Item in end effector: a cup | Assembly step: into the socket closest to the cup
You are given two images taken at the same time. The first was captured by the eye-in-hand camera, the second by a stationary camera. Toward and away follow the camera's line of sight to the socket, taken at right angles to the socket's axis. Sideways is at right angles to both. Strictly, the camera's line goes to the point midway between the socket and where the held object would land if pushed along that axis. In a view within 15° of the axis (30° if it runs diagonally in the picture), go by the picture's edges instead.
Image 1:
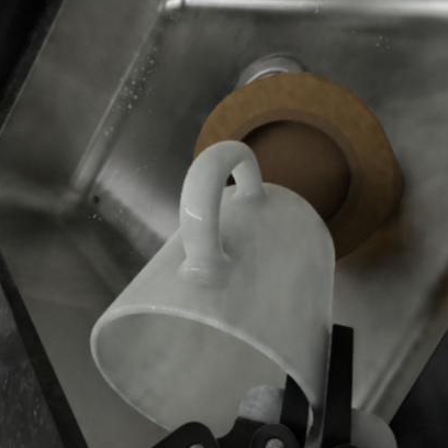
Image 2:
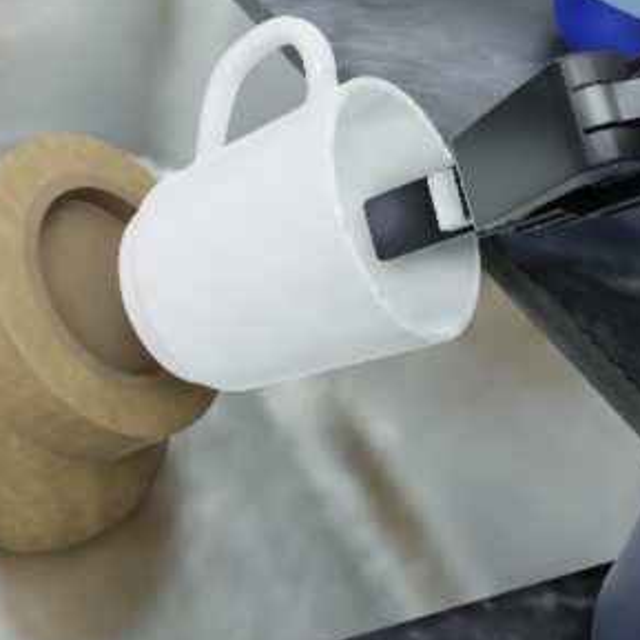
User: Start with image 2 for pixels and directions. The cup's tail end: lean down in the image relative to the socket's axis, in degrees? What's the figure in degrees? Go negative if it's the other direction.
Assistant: 5
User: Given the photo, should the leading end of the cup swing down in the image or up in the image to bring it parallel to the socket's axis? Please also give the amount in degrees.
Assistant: 5° down
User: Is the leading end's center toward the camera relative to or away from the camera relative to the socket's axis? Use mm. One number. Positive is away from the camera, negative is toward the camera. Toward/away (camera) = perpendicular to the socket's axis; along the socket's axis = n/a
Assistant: -10.0
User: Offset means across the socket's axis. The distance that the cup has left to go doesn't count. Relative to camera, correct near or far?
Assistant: Far
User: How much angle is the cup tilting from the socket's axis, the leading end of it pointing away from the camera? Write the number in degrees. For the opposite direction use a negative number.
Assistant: 3
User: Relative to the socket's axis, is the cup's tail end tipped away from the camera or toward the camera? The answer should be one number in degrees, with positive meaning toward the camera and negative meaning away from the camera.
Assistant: 3
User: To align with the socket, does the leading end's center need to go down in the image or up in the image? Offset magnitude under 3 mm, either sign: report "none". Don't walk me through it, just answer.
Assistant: up
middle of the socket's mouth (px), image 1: (286, 184)
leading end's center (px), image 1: (265, 235)
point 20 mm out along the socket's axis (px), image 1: (280, 197)
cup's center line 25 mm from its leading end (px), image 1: (253, 264)
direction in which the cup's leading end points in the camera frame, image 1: [0.27, -0.54, 0.80]
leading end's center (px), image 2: (186, 291)
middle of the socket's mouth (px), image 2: (118, 279)
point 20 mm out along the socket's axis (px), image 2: (155, 258)
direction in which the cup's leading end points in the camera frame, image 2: [-0.72, 0.24, 0.65]
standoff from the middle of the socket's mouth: 32.6 mm
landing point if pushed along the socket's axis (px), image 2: (123, 325)
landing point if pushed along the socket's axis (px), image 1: (276, 210)
